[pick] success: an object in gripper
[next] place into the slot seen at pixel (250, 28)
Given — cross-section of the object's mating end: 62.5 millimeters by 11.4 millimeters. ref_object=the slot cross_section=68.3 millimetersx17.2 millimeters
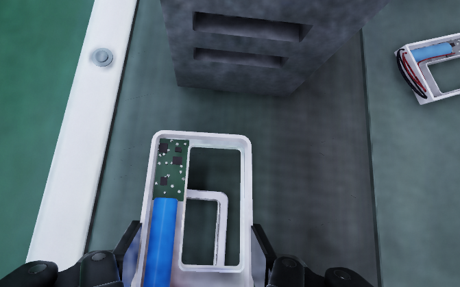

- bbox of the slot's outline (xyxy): [192, 11, 313, 42]
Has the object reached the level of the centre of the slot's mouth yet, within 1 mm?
no
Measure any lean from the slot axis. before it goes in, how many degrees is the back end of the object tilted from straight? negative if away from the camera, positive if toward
+4°
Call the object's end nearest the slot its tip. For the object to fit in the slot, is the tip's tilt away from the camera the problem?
Yes
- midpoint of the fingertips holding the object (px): (196, 233)
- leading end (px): (202, 134)
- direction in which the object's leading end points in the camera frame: [0.04, -0.95, 0.32]
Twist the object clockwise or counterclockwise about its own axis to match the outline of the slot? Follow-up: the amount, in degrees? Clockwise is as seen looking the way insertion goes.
0°
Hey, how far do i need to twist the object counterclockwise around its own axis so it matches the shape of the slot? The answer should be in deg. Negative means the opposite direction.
0
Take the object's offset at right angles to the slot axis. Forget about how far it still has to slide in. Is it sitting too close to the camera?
No
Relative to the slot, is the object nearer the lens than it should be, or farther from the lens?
Farther
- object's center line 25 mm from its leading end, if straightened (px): (199, 173)
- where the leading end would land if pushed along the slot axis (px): (209, 53)
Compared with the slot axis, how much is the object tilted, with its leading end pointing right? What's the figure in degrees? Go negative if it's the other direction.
-2
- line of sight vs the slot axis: 54°
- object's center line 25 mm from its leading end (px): (200, 173)
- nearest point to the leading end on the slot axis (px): (246, 126)
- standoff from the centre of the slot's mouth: 59.7 mm
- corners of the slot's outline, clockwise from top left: (192, 11), (313, 25), (300, 42), (192, 30)
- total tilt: 5°
